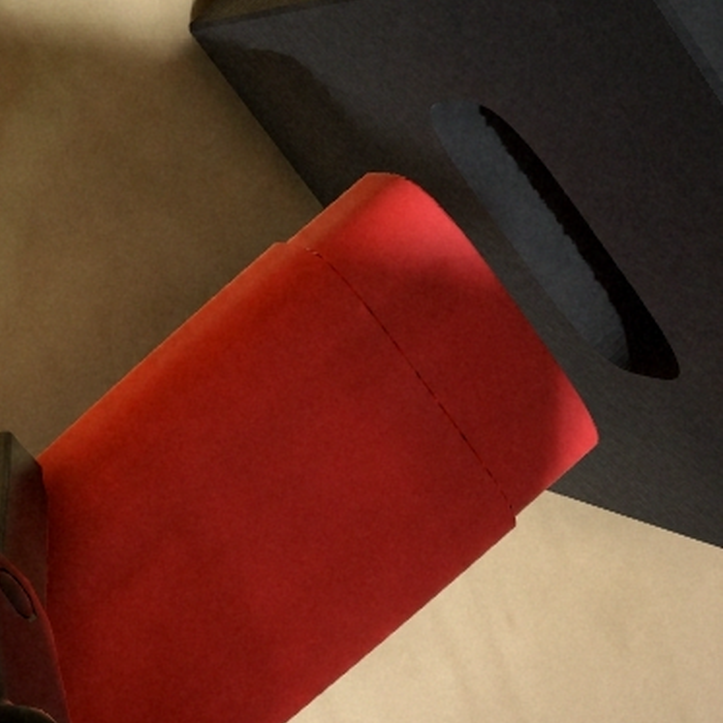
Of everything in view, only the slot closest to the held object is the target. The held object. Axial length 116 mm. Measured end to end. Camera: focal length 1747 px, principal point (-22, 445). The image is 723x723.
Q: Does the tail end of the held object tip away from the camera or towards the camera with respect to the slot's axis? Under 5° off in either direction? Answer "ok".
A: ok

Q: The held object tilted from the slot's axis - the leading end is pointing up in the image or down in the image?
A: Down

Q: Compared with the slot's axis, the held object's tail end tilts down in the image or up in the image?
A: Up

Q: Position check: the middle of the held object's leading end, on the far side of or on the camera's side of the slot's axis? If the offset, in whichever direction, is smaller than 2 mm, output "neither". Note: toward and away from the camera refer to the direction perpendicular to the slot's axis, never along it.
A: Camera's side

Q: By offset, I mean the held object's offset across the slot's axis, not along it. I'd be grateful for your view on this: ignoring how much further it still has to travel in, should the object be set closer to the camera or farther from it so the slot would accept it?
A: farther
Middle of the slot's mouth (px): (554, 243)
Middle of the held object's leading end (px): (485, 307)
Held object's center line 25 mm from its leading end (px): (320, 450)
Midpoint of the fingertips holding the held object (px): (74, 637)
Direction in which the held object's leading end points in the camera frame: [0.76, -0.65, 0.05]
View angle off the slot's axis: 68.1°
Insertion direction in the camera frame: [0.73, -0.67, 0.07]
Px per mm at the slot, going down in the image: 8.6
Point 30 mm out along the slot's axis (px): (371, 414)
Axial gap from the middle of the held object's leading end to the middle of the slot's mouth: 13.6 mm
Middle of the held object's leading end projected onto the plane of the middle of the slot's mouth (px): (569, 228)
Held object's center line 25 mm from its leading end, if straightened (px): (326, 455)
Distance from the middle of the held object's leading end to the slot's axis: 6.4 mm
